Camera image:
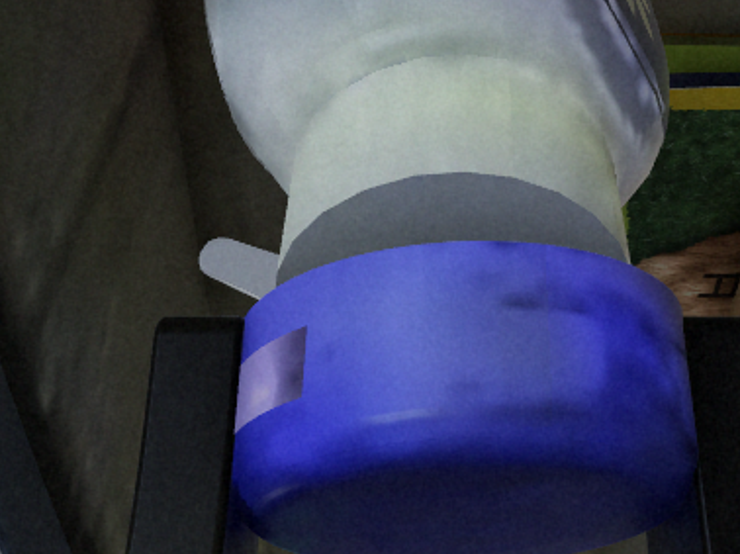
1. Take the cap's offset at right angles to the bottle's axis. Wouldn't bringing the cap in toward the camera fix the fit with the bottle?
No
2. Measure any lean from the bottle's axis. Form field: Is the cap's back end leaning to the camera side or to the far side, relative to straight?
The back end leans 17° to the far side.
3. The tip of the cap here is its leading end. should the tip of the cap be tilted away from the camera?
yes
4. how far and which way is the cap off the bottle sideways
1 mm right
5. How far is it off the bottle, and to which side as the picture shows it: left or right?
1 mm to the right
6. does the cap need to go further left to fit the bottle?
yes
